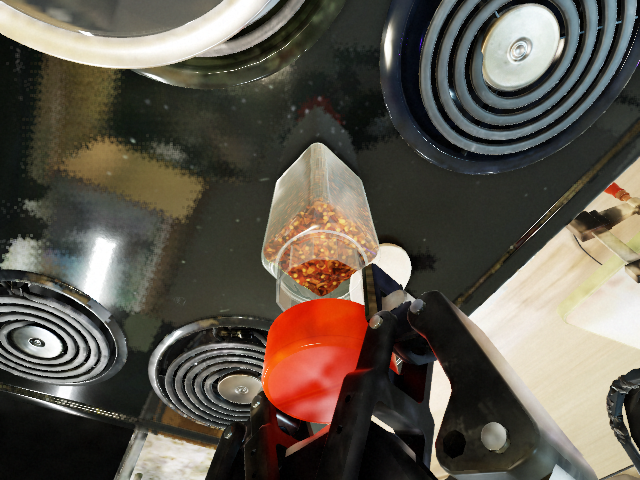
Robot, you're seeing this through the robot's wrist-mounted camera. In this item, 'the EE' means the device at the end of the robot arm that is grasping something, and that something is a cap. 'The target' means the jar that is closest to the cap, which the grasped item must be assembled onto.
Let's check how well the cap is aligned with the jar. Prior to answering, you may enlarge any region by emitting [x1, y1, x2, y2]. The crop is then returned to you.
[240, 250, 450, 460]
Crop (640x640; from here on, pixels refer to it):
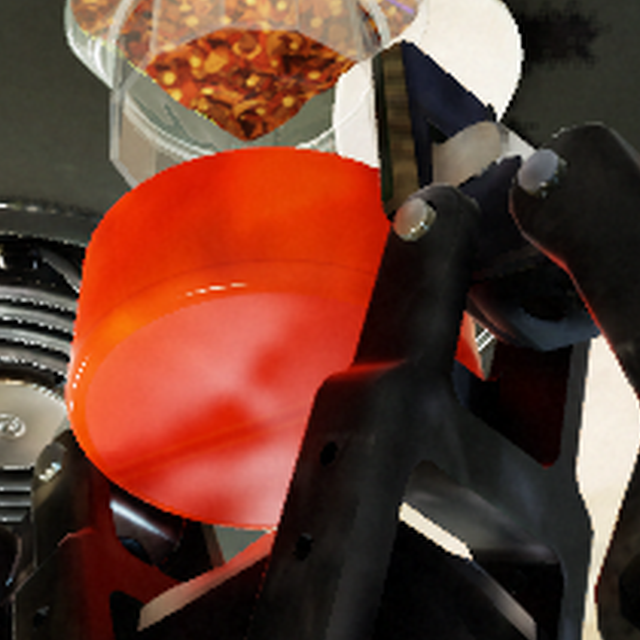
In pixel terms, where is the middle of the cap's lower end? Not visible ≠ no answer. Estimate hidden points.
[272, 286]
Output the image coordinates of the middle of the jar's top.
[251, 136]
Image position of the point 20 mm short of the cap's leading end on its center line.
[274, 405]
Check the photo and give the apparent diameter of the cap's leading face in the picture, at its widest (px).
378 px
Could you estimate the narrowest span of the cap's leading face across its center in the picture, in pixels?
255 px
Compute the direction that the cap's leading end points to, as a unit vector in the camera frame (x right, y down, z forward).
[0.01, -0.56, 0.83]
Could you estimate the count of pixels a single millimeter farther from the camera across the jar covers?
4.3
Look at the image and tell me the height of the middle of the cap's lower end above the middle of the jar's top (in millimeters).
32.9 mm
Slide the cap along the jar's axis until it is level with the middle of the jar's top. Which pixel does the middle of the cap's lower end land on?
[265, 136]
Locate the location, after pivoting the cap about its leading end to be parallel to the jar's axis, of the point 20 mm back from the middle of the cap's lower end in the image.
[277, 404]
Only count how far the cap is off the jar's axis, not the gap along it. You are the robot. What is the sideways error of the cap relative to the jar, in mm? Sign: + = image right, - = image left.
+2.5 mm
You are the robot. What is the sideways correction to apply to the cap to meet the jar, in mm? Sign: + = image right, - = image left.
-2.5 mm
